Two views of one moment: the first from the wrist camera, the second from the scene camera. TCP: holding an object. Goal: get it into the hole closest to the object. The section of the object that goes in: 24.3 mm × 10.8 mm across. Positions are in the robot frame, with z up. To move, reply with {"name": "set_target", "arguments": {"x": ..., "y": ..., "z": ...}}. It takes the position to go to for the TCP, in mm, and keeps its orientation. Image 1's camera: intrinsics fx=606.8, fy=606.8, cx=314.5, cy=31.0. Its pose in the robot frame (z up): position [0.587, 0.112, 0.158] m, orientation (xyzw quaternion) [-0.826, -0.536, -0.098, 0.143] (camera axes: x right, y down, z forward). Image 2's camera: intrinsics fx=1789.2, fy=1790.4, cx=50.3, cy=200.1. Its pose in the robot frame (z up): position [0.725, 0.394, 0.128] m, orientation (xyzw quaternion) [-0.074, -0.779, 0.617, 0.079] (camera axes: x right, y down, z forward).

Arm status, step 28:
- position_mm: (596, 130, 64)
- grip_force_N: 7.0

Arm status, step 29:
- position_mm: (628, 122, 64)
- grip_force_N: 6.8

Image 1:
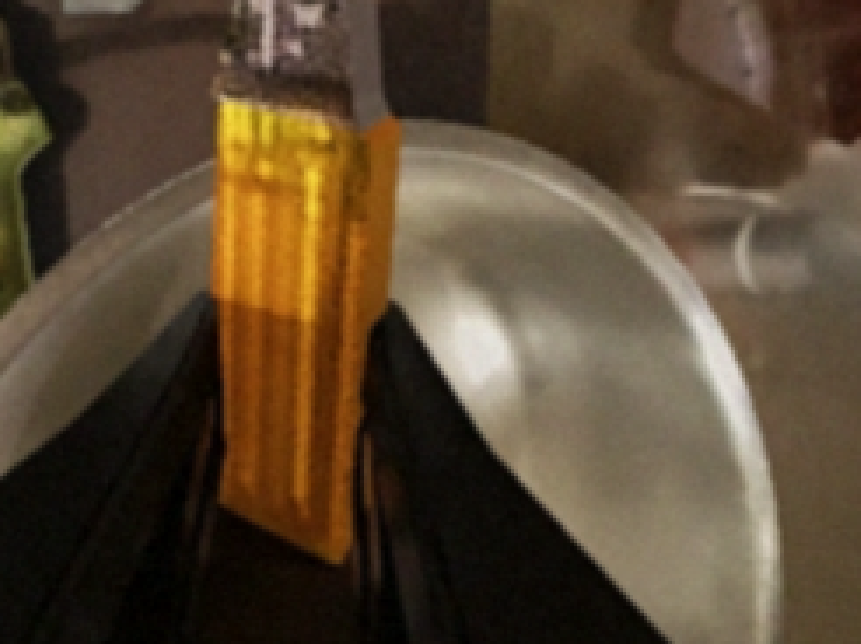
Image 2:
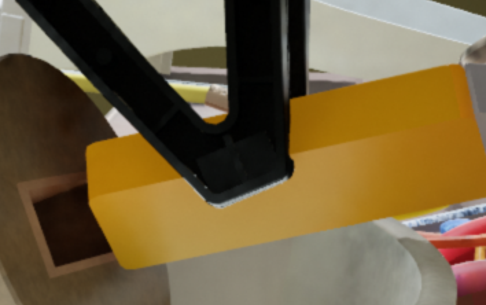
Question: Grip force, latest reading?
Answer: 6.8 N
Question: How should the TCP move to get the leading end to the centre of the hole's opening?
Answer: {"name": "set_target", "arguments": {"x": 632, "y": 123, "z": 63}}
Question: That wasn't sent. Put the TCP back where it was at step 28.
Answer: {"name": "set_target", "arguments": {"x": 596, "y": 130, "z": 64}}
